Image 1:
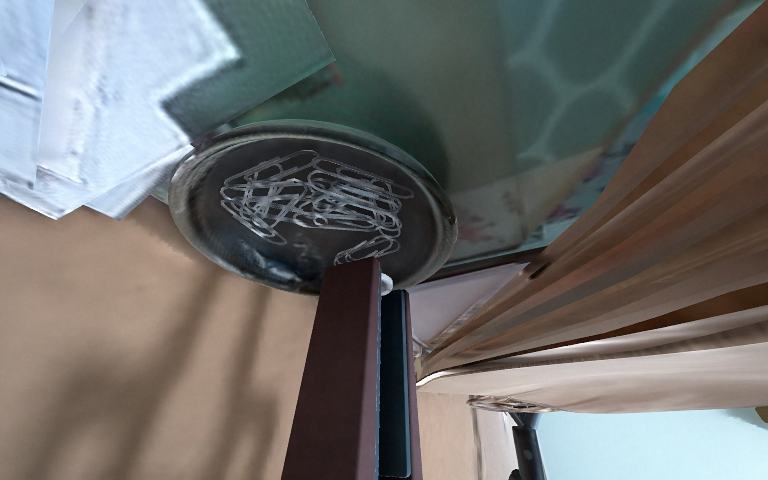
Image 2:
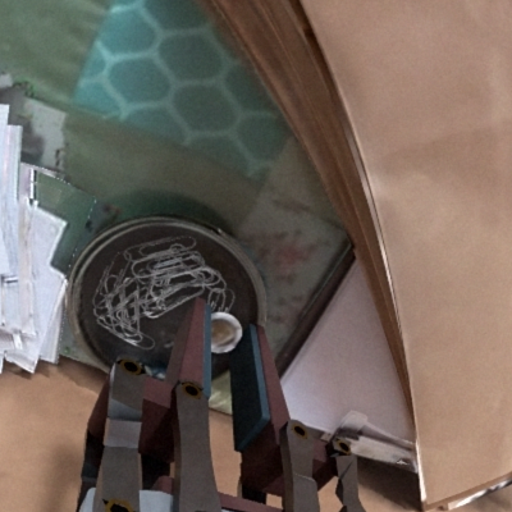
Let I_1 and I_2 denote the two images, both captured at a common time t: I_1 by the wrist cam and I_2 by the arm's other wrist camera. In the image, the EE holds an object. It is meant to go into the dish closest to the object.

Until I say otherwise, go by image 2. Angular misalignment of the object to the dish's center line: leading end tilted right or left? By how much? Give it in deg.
0°
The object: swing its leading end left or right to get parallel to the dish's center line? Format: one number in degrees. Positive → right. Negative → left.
0
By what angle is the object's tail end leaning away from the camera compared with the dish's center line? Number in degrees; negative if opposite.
-1
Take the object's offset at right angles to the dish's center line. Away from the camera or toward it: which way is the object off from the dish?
away
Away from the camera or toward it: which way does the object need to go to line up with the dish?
toward
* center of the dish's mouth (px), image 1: (323, 247)
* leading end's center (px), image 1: (368, 282)
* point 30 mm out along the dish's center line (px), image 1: (308, 335)
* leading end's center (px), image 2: (219, 331)
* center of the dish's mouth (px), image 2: (164, 314)
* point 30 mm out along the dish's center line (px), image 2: (157, 353)
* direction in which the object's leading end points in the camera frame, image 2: [-0.02, -0.56, 0.83]
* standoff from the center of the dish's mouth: 3.2 mm
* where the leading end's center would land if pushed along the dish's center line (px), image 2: (219, 328)
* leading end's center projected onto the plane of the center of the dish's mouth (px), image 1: (368, 275)
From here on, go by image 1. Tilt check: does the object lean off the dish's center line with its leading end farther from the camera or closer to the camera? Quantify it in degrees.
1° farther
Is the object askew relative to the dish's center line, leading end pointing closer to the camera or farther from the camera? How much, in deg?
1° farther
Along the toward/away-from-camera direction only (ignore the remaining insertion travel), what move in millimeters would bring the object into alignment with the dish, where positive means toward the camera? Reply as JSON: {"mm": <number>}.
{"mm": 17.9}
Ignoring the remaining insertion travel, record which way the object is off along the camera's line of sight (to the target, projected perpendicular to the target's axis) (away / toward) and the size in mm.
Away, 17.9 mm
